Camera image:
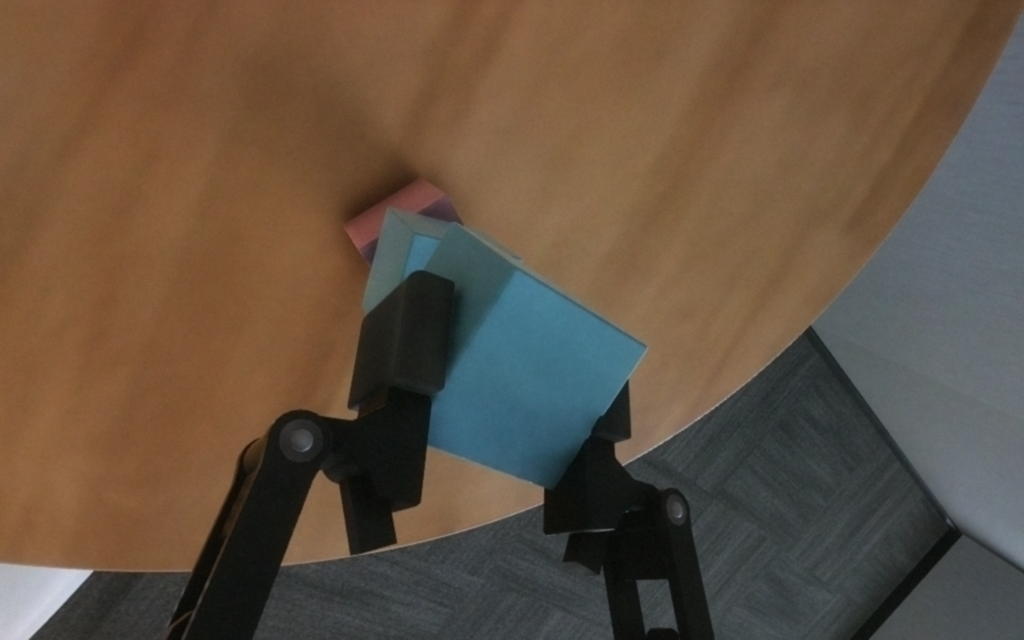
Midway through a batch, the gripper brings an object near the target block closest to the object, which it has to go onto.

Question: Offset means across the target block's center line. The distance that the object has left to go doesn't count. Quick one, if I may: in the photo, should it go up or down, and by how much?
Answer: Down, 7.9 mm

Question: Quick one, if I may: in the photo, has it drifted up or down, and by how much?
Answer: Up, 7.9 mm

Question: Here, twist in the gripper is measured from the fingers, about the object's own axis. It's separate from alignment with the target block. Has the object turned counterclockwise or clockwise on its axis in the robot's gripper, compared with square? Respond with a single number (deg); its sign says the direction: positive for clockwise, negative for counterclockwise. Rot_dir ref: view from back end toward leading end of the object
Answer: 8

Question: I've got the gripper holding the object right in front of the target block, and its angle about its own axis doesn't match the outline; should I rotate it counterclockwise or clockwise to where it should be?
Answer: Rotate it 16° counterclockwise.

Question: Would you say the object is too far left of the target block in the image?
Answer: Yes

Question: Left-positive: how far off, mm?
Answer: 5.2 mm

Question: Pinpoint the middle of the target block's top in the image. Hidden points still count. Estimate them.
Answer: [454, 302]

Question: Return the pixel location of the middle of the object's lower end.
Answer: [473, 320]

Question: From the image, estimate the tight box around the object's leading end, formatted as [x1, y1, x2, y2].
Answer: [369, 219, 566, 406]

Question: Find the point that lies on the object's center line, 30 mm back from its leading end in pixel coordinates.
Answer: [536, 390]

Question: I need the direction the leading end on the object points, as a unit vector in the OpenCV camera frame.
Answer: [-0.38, -0.36, 0.85]

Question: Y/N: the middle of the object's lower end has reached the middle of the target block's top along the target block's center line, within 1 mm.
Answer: no

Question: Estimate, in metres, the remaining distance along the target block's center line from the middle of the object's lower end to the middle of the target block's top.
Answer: 0.0295 m

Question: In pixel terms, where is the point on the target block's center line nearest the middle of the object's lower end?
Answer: [497, 351]

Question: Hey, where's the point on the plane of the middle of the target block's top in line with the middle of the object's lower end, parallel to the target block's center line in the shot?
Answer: [432, 275]

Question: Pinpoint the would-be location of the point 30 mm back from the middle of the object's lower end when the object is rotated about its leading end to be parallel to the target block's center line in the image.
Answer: [537, 392]

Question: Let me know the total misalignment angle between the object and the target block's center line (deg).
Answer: 1°
